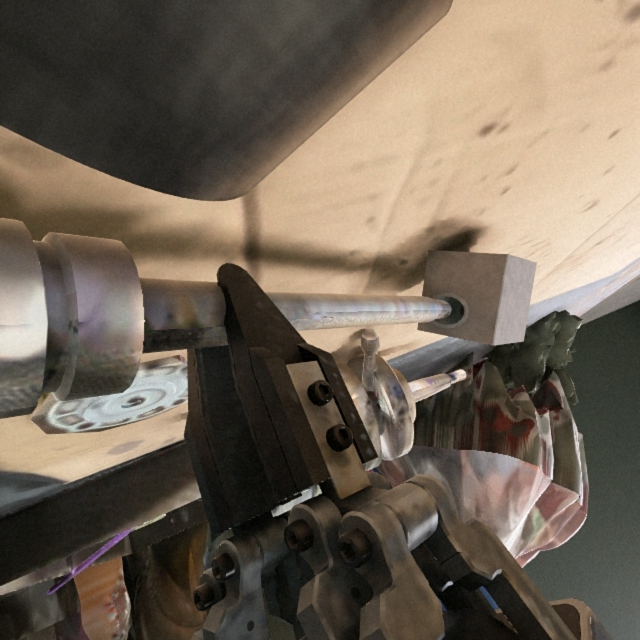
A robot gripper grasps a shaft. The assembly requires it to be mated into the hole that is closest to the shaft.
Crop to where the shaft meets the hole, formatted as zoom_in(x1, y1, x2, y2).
zoom_in(350, 230, 490, 370)
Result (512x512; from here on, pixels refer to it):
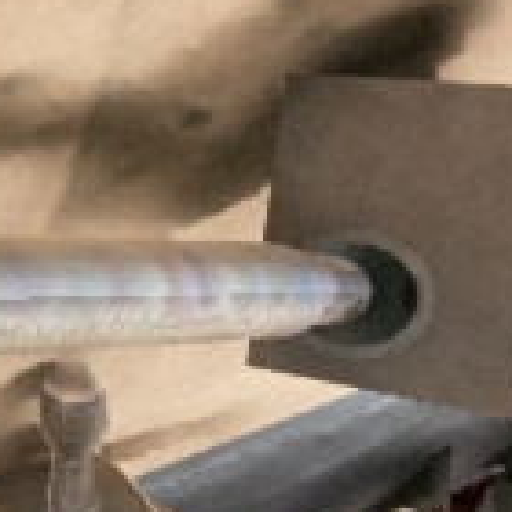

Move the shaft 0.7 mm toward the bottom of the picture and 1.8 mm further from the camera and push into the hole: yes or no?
No. That move goes the wrong way. Shift the shaft 0.7 mm toward the bottom of the picture and 1.8 mm nearer to the camera. Then guide it straight in.

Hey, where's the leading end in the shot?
(327, 289)

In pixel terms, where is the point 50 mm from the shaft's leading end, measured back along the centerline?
(114, 295)

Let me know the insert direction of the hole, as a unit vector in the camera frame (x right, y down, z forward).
[0.69, -0.01, 0.73]

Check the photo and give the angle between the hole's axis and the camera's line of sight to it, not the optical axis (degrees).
27°

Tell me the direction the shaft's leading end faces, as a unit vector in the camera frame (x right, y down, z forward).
[0.68, -0.03, 0.74]

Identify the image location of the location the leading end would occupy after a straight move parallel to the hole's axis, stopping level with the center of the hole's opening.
(340, 289)

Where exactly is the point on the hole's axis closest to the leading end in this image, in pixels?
(339, 294)
